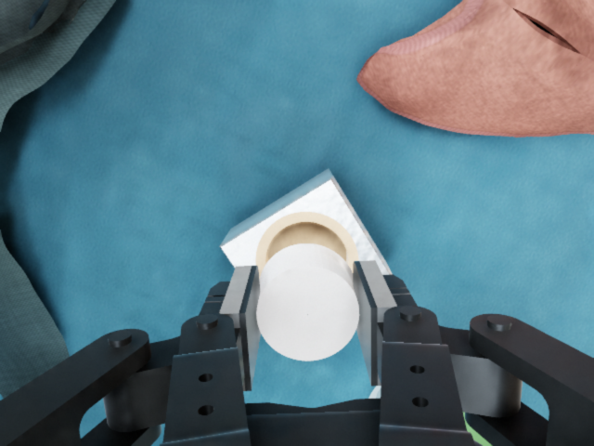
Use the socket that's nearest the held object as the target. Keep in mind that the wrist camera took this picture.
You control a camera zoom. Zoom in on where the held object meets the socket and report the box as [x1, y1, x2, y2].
[220, 180, 430, 390]
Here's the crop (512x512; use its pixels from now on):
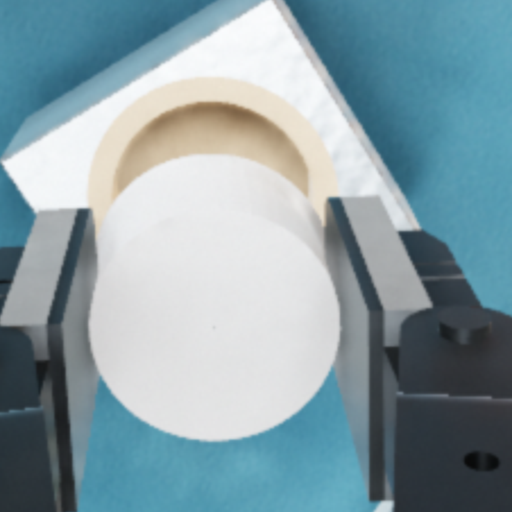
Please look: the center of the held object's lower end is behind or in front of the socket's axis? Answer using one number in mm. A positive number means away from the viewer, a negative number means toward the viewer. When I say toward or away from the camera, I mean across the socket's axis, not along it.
-1.9
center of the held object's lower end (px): [213, 270]
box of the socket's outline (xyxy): [111, 101, 313, 296]
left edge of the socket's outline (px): [109, 198]
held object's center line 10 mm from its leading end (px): [213, 299]
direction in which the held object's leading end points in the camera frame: [0.01, -0.24, 0.97]
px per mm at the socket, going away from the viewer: 5.8
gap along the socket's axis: 35.7 mm
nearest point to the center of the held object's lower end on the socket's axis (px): [210, 283]
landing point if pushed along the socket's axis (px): [214, 190]
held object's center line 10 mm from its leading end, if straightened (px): [212, 299]
